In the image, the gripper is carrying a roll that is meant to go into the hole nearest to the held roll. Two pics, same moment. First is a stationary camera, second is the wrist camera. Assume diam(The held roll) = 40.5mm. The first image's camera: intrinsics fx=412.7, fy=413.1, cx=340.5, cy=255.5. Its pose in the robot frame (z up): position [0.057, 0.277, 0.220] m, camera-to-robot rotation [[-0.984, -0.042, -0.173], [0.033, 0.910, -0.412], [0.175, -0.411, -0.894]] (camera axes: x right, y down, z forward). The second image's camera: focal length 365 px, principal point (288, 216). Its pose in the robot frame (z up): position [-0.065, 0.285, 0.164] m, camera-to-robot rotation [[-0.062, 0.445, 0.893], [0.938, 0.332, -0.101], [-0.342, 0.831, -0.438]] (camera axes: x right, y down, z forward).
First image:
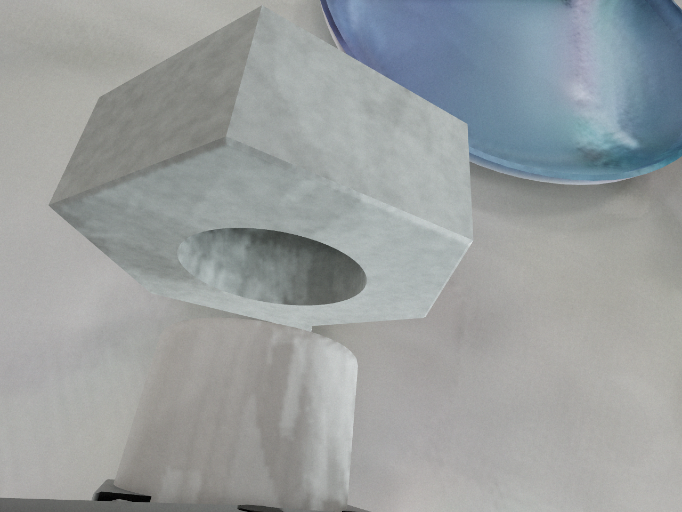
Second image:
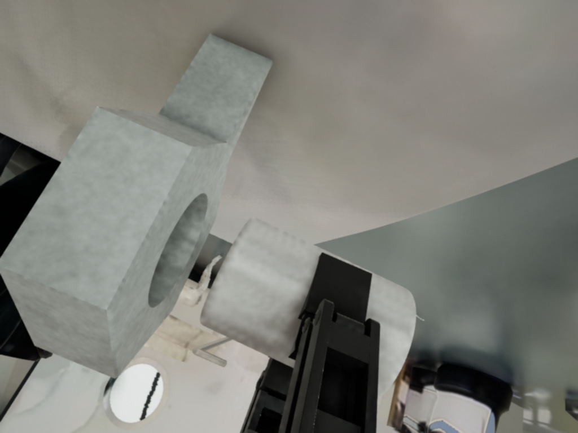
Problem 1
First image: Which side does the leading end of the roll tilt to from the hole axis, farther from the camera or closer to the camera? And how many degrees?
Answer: Farther, 2.5°
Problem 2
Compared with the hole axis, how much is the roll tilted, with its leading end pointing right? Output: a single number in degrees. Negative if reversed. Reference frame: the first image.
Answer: 0.7
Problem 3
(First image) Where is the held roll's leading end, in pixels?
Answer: (262, 348)
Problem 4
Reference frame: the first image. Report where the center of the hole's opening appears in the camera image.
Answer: (274, 274)
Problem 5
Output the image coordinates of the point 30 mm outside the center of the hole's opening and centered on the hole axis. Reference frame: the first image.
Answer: (249, 413)
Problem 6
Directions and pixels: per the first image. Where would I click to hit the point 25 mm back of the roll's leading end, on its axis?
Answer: (237, 483)
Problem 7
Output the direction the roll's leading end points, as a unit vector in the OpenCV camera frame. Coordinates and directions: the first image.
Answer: [0.10, -0.88, 0.47]
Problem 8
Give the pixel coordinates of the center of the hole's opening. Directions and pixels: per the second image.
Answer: (180, 249)
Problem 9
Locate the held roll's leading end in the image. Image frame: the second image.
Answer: (226, 267)
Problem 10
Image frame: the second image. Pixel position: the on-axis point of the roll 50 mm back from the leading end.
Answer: (356, 329)
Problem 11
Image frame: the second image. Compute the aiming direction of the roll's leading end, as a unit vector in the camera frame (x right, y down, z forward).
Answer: [-0.90, -0.43, 0.00]
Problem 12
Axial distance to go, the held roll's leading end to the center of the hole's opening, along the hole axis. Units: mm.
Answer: 17 mm
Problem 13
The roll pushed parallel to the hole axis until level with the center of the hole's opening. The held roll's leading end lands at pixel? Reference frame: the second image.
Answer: (180, 249)
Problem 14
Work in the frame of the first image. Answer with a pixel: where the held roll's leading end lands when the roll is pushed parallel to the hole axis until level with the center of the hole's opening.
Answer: (275, 274)
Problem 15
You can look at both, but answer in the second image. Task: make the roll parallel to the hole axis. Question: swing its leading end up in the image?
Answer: No
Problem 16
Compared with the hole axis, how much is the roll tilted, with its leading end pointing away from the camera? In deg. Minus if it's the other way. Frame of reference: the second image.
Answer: 0.1
